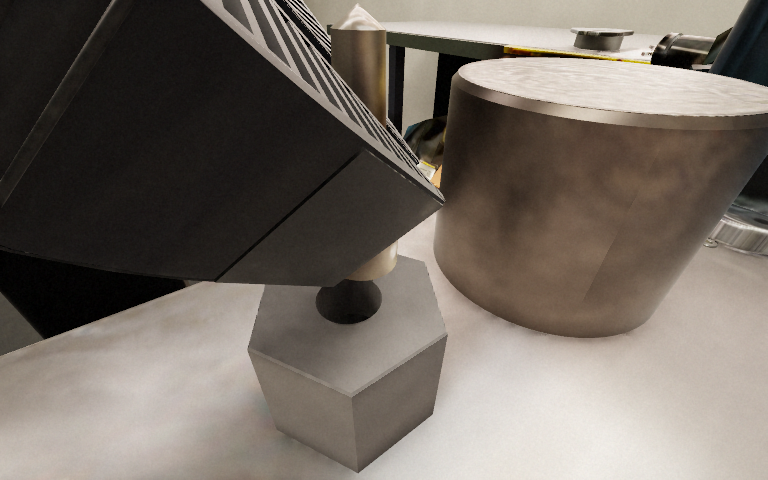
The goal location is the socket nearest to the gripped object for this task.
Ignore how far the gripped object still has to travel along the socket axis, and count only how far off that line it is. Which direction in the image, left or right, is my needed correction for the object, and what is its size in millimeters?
Left, 3 mm

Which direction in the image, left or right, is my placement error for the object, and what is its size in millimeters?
Right, 3 mm

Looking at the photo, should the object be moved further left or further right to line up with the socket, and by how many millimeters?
Further left, 3 mm

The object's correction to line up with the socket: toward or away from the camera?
Away
